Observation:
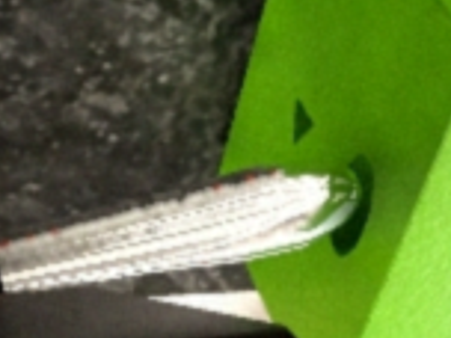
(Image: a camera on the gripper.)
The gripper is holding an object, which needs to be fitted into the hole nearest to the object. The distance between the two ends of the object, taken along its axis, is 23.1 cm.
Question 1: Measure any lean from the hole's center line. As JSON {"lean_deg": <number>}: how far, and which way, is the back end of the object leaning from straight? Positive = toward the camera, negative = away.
{"lean_deg": 8}
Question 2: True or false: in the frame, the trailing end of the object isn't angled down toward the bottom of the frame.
False
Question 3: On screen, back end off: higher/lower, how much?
Lower, 7°
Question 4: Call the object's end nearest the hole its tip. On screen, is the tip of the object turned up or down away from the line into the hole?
up
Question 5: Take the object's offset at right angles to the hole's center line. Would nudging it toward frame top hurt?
Yes
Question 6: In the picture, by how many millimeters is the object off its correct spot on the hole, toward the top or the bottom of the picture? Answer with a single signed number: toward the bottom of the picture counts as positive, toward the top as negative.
-2.7 mm
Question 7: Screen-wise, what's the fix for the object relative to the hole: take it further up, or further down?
Take it further down on the screen.
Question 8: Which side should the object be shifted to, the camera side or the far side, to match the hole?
The far side, 3.4 mm.
